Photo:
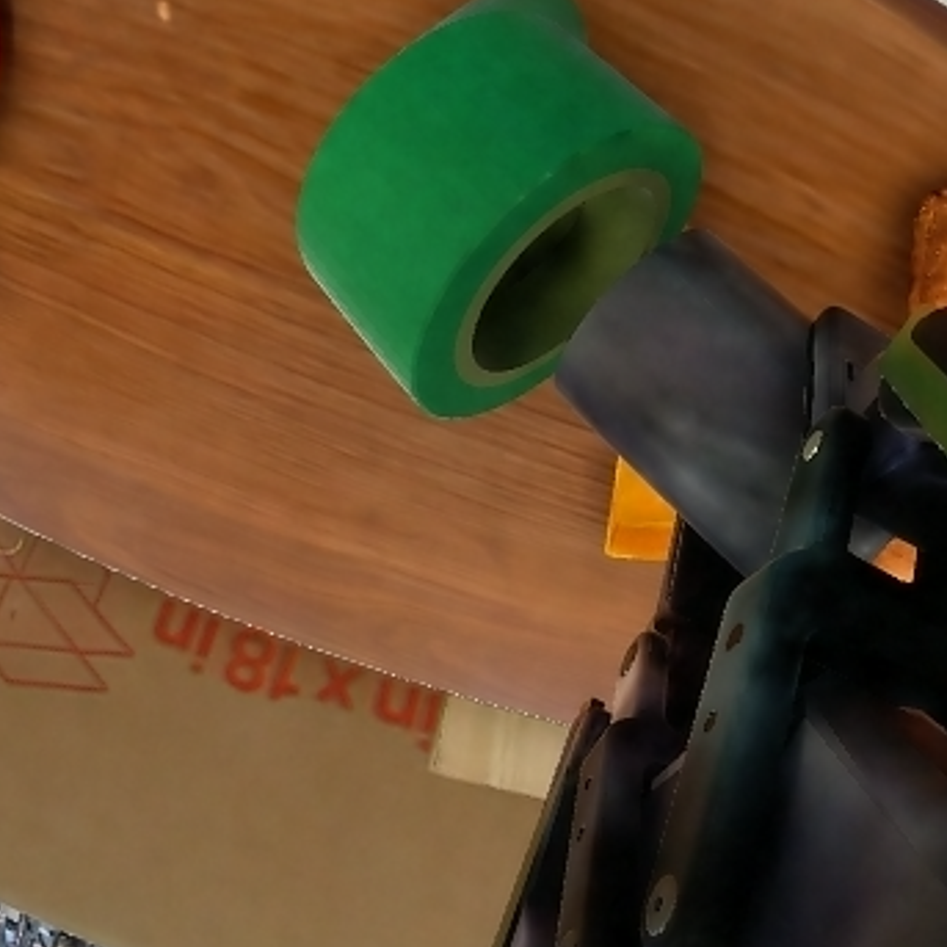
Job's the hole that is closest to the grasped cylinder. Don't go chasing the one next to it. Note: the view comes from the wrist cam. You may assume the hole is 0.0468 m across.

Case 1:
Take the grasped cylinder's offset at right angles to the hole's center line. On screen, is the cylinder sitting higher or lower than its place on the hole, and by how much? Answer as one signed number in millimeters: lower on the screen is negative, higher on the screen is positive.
+4.9 mm
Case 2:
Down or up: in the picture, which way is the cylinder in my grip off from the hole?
up
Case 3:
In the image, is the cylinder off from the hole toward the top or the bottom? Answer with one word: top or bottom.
top
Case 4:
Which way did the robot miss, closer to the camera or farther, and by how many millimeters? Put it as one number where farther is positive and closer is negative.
+2.6 mm
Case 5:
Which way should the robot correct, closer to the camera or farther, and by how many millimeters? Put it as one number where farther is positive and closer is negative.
-2.6 mm
